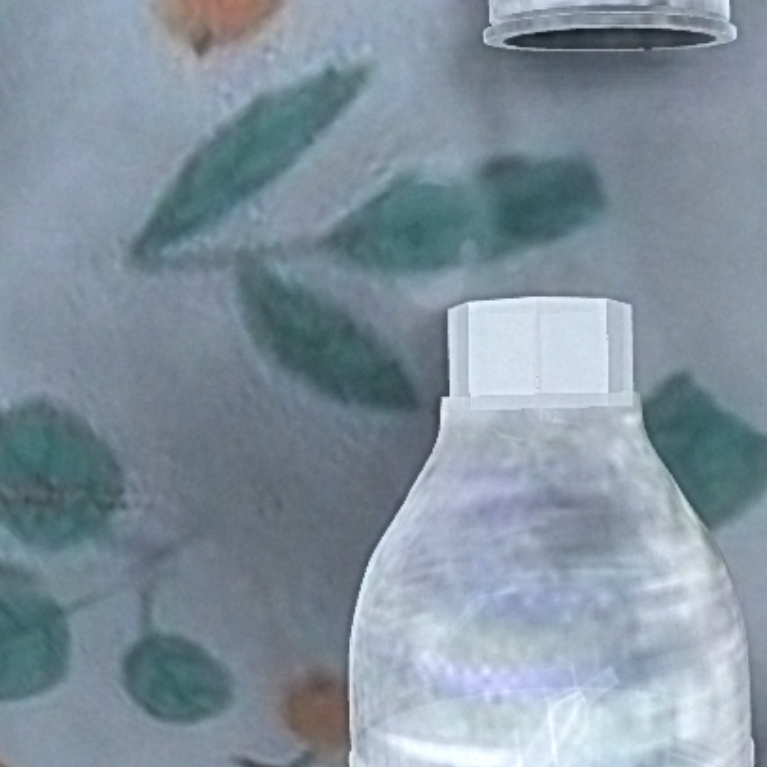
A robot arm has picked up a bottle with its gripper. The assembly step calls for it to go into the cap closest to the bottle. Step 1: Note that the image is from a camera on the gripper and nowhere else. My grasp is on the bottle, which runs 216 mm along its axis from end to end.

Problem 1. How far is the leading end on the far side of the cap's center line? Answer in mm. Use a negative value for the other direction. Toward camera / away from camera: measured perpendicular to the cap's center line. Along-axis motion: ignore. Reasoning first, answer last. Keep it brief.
Leading end at [539, 305], cap at [610, 39]
Gap along the axis ≈ 36.0 mm
Pushed straight in, it lands at [532, 47]
Its miss has a component of 6.9 px farther from the camera
Scale that way ≈ 0.77 px/mm
Offset = 6.9 / 0.77 = 9.0 mm
So: 9.0

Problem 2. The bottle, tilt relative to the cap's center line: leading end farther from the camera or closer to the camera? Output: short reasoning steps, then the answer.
Leading end at [539, 305]
50 mm back along its center line: [548, 657]
If it were straight, that would be at [550, 627]
The difference has a component of 38.9 px closer to the camera
At about 3.15 px/mm, that's 38.9 / 3.15 = 12.3 mm
Its back end leans asin(12.3 / 50) = 14° that way, so its leading end points farther from the camera
So: Farther

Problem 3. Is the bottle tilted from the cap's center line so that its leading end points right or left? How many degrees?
0°

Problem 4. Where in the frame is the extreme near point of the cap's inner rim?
[614, 26]

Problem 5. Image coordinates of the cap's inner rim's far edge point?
[606, 49]

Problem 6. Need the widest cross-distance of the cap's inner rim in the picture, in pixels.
212 px

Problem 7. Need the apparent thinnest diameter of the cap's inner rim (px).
22 px

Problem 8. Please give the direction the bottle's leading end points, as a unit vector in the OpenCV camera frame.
[-0.02, -0.99, -0.14]

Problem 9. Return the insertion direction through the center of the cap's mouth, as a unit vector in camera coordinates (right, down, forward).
[-0.02, -0.93, -0.38]
